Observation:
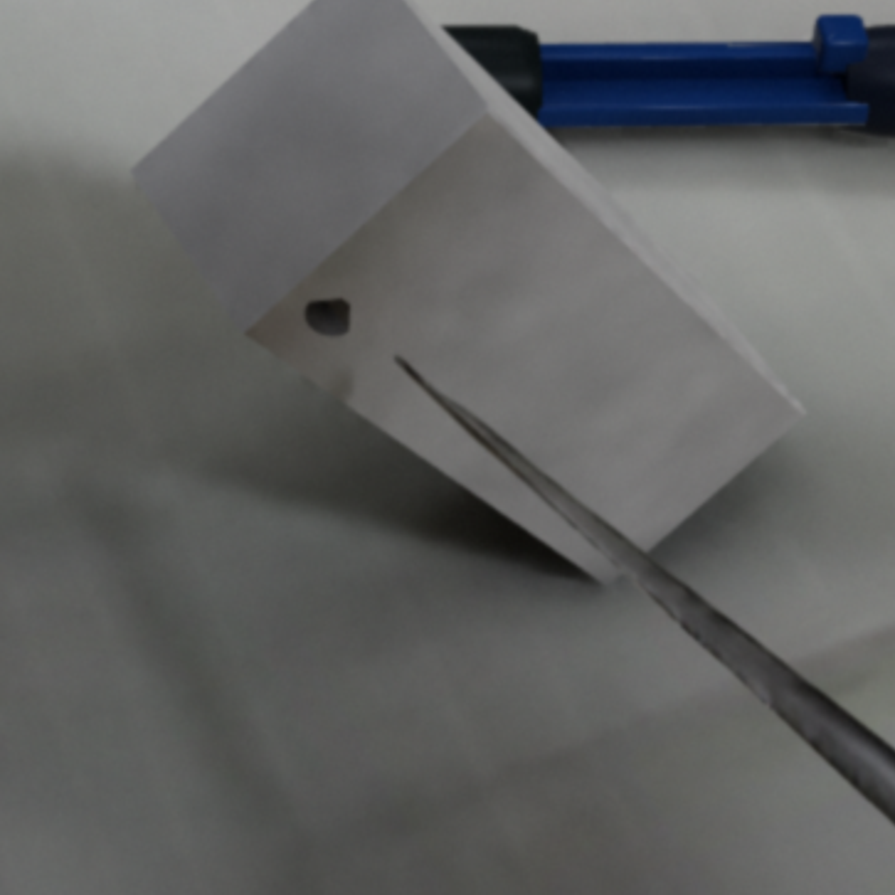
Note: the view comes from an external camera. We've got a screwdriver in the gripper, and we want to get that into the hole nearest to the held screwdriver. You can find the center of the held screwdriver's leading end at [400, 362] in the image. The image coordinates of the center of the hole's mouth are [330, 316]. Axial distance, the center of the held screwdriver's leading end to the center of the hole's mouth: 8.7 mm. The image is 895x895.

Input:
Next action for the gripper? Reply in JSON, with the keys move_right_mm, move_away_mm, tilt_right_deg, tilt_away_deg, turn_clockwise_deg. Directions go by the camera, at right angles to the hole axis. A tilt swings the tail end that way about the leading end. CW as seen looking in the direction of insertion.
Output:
{"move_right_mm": -3.0, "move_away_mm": -1.4, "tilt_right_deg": -8, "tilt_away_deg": 15, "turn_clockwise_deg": 0}
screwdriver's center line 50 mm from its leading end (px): [682, 610]
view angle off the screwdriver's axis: 41°
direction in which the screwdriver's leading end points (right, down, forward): [-0.53, -0.48, 0.70]
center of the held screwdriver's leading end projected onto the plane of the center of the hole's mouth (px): [359, 305]
